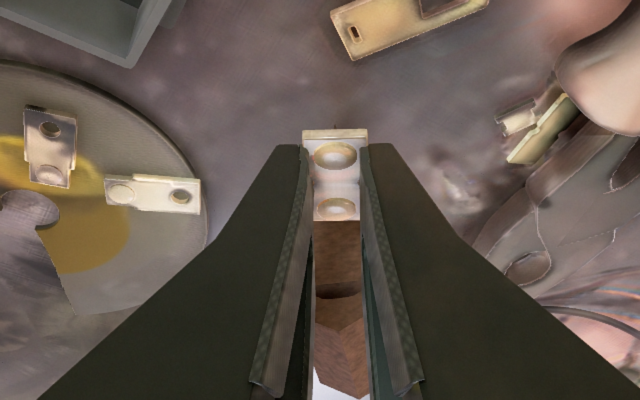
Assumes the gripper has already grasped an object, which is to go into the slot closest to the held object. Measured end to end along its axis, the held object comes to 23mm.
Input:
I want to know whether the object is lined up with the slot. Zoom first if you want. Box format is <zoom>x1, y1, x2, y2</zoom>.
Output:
<zoom>140, 20, 490, 370</zoom>
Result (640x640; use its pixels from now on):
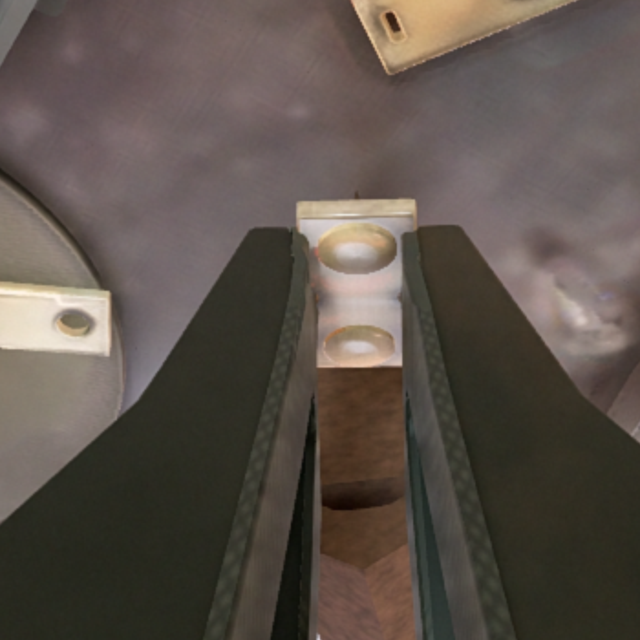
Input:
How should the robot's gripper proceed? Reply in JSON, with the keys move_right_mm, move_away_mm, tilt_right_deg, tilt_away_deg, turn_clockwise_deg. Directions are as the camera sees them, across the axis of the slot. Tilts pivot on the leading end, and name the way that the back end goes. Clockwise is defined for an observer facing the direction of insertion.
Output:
{"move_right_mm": -3.2, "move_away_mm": 4.6, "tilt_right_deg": -7, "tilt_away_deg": 13, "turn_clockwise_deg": 0}
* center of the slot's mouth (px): (362, 494)
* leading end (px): (360, 364)
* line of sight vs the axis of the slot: 38 degrees
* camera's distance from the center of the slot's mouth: 14.6 cm
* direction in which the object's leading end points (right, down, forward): [0.03, 0.55, 0.84]
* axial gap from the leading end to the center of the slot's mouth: 24.9 mm
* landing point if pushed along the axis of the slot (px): (399, 519)
